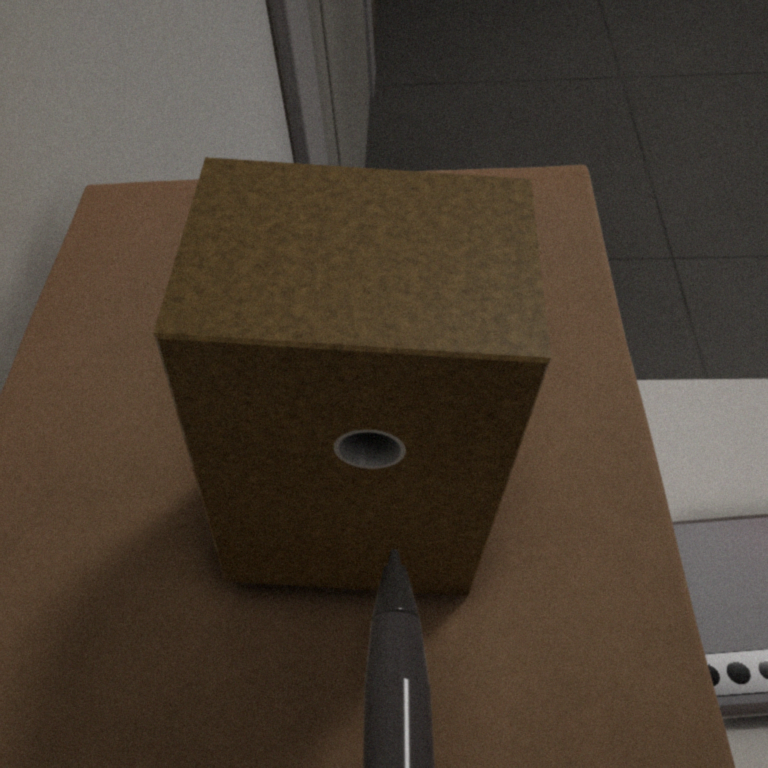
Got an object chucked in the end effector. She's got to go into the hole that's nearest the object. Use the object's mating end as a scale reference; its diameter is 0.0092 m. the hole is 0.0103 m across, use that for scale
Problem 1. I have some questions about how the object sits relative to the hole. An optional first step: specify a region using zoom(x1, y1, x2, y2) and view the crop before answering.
zoom(180, 350, 570, 740)
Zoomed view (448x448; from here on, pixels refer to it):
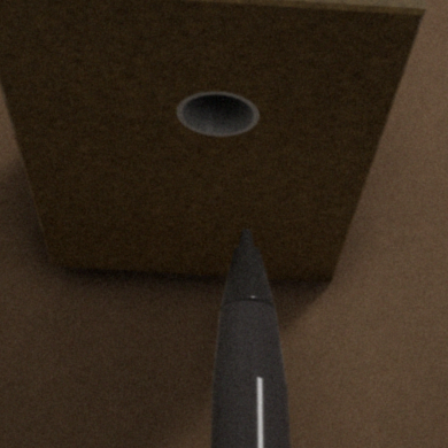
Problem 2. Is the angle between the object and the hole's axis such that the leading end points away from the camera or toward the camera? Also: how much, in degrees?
5° away
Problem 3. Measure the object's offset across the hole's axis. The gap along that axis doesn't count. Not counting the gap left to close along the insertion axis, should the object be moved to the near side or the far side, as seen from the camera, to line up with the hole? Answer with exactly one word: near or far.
near
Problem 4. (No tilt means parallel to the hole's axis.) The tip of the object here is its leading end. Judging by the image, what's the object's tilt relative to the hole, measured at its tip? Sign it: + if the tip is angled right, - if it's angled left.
-3°
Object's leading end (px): (246, 228)
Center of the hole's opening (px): (217, 114)
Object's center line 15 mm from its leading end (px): (248, 335)
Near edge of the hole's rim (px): (218, 94)
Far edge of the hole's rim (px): (217, 133)
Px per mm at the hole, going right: 6.9
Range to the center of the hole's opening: 12.9 cm
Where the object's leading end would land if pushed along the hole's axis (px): (249, 127)
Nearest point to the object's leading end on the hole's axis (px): (211, 217)
